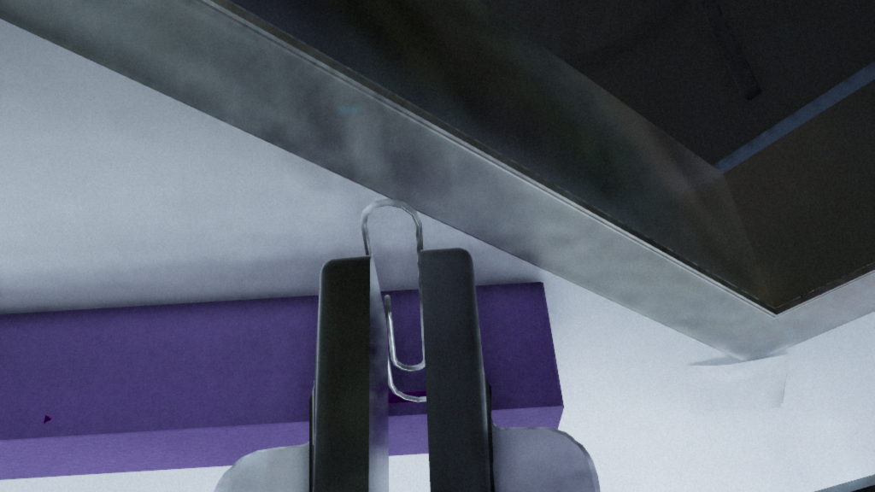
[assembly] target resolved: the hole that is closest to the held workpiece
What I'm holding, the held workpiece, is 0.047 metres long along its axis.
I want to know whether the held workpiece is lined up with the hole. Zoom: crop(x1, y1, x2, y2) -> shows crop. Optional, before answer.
crop(310, 210, 530, 430)
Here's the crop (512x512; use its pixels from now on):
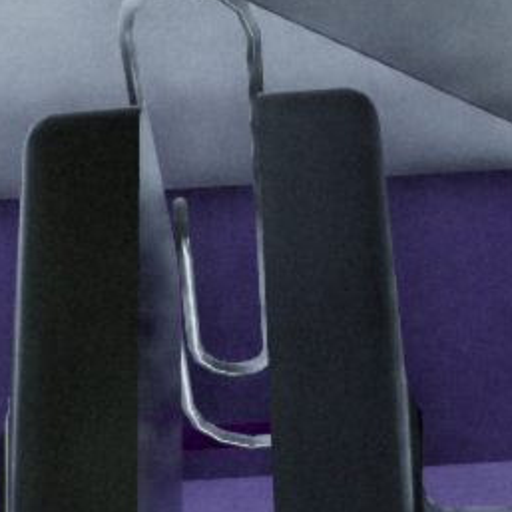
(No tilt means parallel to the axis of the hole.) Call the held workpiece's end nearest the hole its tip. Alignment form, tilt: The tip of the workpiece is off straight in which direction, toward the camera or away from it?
The tip is off straight by 11° toward the camera.
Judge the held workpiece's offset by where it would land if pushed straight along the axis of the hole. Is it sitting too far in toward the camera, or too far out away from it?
Too far in toward the camera
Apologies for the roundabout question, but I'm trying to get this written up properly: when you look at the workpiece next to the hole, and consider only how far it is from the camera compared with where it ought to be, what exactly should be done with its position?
Move it farther from the camera
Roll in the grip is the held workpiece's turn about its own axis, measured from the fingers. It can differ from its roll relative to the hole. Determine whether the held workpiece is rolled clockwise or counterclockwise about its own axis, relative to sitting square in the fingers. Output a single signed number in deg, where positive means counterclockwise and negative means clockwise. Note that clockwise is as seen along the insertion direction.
-7
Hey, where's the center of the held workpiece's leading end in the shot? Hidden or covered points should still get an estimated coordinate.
(251, 446)
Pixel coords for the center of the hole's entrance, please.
(222, 436)
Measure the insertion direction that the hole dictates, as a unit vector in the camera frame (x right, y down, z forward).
[0.03, 0.58, 0.81]
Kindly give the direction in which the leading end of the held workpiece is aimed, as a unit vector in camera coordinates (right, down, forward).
[0.04, 0.73, 0.68]
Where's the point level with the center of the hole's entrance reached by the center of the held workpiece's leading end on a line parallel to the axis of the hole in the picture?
(251, 451)
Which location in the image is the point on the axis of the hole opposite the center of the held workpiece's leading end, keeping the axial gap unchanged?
(221, 431)
